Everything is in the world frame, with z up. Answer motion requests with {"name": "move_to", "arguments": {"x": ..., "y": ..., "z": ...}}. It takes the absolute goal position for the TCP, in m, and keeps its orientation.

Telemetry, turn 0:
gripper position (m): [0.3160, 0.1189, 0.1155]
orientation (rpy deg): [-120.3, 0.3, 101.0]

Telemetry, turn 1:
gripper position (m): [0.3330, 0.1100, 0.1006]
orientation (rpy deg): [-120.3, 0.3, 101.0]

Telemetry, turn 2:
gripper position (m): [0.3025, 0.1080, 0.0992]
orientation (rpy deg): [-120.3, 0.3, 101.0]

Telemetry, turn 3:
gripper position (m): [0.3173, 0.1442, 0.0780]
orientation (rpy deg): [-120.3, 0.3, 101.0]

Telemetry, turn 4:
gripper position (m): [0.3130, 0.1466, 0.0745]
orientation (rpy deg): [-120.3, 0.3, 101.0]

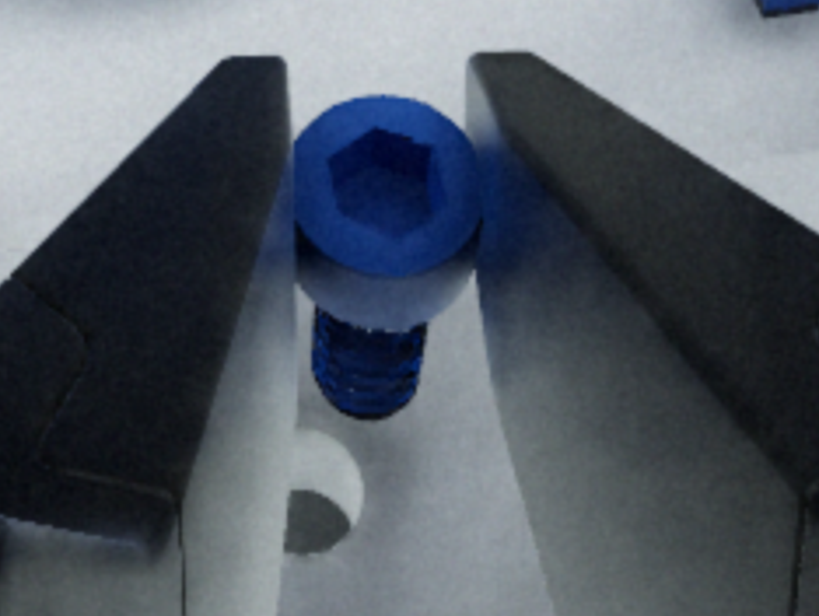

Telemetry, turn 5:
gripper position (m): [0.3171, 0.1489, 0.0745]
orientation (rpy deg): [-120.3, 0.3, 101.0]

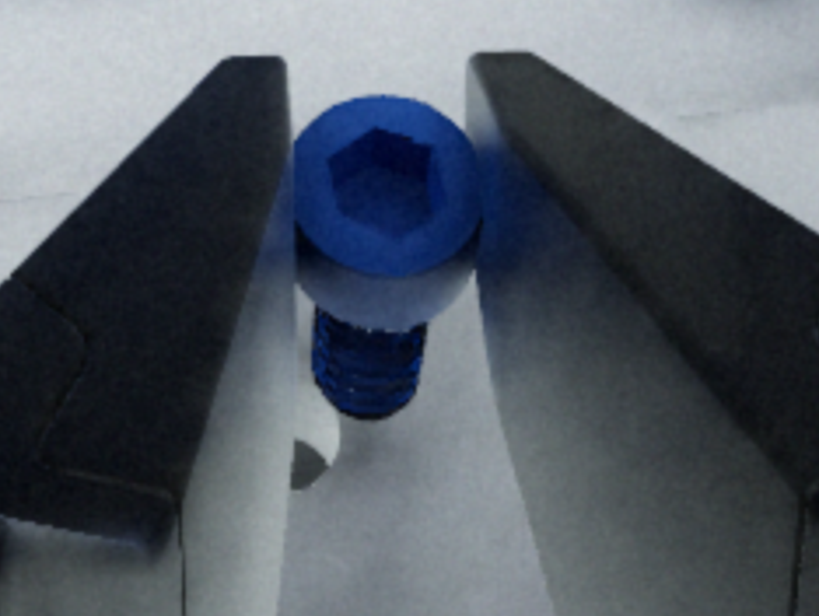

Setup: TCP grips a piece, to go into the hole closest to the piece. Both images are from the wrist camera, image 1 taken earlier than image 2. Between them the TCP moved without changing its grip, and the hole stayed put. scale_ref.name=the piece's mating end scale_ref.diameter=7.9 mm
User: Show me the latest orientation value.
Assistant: [-120.3, 0.3, 101.0]
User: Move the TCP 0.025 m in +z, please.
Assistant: {"name": "move_to", "arguments": {"x": 0.3171, "y": 0.1489, "z": 0.0995}}
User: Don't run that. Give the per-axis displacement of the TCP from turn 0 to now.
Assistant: [0.0011, 0.0300, -0.0410]
